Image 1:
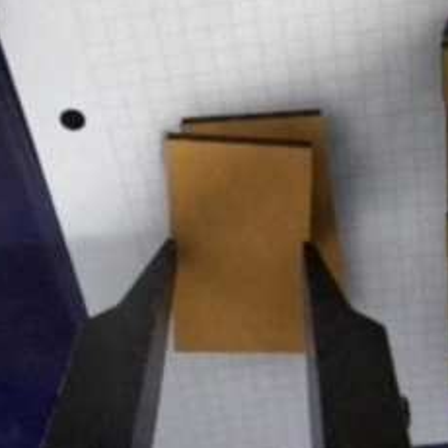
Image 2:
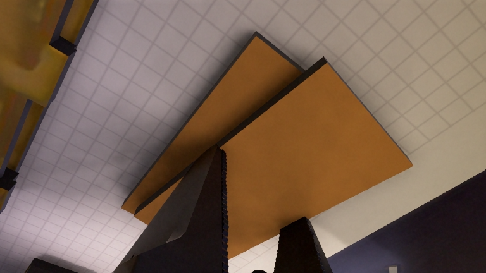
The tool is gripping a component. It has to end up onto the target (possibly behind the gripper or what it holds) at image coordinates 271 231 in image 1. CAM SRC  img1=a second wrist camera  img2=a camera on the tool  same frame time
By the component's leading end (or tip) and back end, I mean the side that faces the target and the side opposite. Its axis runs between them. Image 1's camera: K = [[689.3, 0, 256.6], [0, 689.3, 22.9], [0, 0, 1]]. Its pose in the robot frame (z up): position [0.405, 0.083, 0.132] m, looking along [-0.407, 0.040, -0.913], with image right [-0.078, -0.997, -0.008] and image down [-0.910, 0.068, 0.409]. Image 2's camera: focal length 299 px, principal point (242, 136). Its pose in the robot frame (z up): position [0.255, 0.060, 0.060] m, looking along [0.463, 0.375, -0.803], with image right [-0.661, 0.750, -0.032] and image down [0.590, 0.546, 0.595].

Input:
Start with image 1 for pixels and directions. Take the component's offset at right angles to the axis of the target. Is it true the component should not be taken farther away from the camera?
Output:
Yes

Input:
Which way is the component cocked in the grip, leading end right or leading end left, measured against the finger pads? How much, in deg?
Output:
Unclear from this view: probably between 19° left and 17° right. A closer look or another angle would help.

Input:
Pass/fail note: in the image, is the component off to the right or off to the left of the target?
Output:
Off to the left

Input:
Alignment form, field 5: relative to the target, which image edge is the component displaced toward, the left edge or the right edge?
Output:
Left edge

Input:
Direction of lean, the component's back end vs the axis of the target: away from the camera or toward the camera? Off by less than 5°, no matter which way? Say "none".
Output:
none

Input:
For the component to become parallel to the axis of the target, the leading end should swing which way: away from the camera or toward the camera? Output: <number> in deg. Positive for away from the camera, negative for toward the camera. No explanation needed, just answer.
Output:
0

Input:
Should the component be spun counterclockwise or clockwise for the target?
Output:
Counterclockwise

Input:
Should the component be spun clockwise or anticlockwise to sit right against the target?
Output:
anticlockwise
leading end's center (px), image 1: (242, 247)
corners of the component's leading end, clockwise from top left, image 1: (167, 131), (319, 135), (304, 345), (175, 341)
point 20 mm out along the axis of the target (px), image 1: (272, 298)
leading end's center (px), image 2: (256, 183)
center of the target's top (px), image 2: (226, 172)
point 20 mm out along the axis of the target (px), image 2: (219, 245)
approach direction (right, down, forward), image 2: [0.03, -0.59, 0.80]
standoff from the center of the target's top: 1 mm
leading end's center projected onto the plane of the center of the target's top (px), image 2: (256, 180)
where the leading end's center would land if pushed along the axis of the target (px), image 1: (242, 244)
